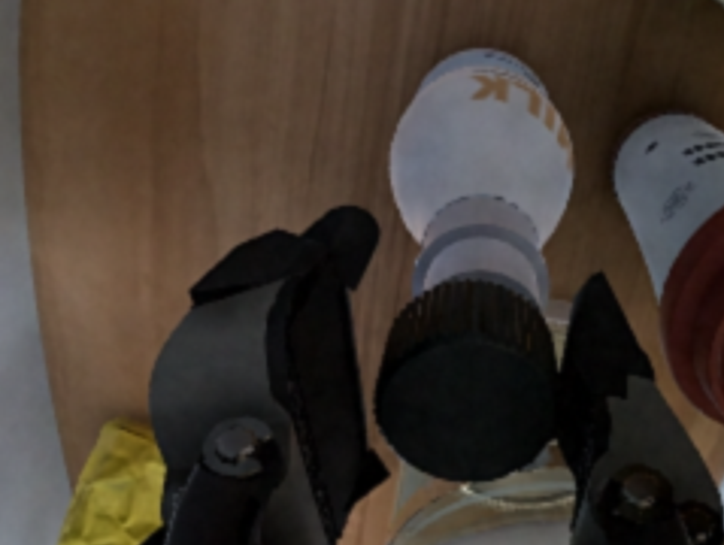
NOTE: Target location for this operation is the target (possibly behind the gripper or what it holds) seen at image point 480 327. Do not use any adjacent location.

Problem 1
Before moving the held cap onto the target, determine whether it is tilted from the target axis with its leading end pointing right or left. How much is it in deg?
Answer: 0°
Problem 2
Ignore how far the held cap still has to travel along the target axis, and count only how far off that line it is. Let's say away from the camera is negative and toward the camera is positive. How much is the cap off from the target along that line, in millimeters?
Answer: +3 mm
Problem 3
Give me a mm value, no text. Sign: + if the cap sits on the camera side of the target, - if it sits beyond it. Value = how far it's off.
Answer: 3
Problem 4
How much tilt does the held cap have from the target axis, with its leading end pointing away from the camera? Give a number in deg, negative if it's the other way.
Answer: 0
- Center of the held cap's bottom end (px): (470, 355)
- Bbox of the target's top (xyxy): [417, 270, 542, 379]
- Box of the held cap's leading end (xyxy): [386, 278, 554, 422]
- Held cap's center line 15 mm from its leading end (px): (468, 402)
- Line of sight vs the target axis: 30°
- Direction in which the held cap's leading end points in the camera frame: [0.05, -0.48, 0.87]
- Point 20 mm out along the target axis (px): (479, 381)
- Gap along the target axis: 16 mm
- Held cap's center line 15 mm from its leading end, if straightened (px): (468, 402)
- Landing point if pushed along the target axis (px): (471, 314)
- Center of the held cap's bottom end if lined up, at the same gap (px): (479, 368)
